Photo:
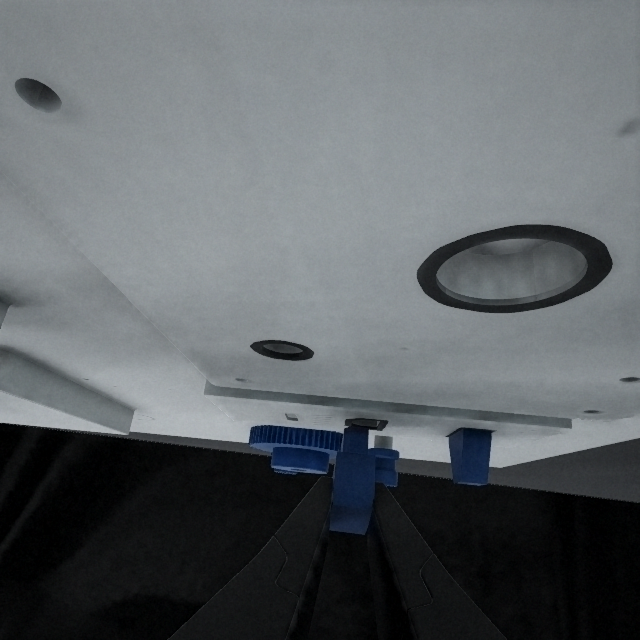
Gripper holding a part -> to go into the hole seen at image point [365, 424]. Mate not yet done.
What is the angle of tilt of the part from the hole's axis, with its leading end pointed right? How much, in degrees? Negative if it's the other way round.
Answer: -1
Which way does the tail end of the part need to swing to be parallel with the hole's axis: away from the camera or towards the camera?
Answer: Away
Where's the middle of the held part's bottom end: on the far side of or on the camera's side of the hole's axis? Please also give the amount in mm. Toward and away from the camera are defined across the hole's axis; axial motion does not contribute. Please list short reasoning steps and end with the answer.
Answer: Leading end at (354, 439), hole at (365, 424)
Gap along the axis ≈ 7.0 mm
Pushed straight in, it lands at (355, 418)
Its miss has a component of 5.1 px towards the camera
Scale that way ≈ 0.49 px/mm
Offset = 5.1 / 0.49 = 10.4 mm
=> Camera's side, 10.4 mm
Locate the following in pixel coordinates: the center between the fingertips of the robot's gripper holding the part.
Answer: (354, 487)
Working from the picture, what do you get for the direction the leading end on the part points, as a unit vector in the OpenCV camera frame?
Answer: [0.10, -0.72, 0.68]
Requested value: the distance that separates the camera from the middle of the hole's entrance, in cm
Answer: 17.1 cm
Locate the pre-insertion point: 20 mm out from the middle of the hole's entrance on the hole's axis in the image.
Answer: (362, 482)
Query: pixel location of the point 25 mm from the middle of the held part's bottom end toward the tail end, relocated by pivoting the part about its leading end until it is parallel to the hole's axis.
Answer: (348, 519)
